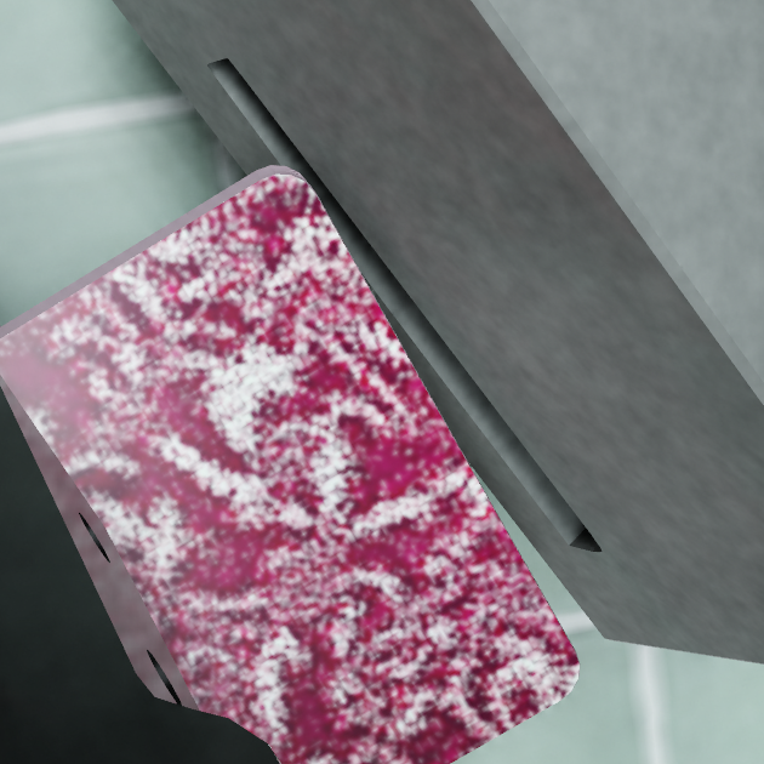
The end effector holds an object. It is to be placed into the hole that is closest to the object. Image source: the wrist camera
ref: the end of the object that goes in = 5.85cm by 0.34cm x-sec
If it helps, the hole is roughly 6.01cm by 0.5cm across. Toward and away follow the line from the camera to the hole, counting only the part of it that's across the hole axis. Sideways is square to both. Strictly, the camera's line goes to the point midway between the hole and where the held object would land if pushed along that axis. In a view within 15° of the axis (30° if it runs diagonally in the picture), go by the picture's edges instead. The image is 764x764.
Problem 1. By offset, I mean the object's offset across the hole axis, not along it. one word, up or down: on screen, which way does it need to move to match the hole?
up
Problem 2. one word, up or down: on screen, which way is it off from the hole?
down
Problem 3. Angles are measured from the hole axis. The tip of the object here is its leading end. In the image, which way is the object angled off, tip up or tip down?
Tip down
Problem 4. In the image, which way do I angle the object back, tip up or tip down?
Tip up
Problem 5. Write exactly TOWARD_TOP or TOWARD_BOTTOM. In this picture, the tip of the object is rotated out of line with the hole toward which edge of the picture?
TOWARD_BOTTOM
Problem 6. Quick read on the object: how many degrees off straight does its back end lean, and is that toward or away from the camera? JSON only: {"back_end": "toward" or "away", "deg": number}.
{"back_end": "away", "deg": 14}
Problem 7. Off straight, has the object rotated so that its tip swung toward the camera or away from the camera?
Toward the camera
